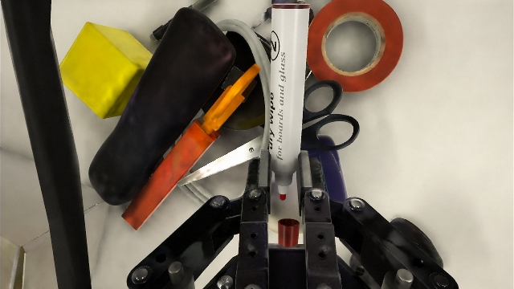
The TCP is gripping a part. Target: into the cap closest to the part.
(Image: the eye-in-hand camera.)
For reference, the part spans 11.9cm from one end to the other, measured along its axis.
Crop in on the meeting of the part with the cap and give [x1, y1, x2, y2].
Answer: [220, 130, 320, 230]
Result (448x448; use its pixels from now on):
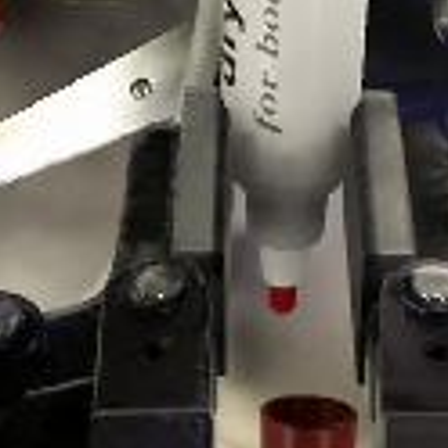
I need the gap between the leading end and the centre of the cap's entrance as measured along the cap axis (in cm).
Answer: 1.65
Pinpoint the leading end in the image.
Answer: (281, 310)
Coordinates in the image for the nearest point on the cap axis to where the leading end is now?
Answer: (313, 305)
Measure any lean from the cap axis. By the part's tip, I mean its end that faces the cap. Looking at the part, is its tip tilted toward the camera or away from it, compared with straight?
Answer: away
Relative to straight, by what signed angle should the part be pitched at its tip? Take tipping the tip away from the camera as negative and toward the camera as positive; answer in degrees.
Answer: +19°
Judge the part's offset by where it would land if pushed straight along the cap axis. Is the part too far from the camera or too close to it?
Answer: Too close to the camera, by 3.9 mm.
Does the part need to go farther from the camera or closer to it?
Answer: Farther from the camera, by 3.9 mm.
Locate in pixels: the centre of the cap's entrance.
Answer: (309, 410)
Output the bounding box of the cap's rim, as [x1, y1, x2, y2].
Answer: [267, 396, 350, 425]
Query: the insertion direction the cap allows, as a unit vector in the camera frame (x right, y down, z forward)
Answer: [-0.03, 0.99, 0.11]
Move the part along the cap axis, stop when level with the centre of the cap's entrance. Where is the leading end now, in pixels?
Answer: (277, 417)
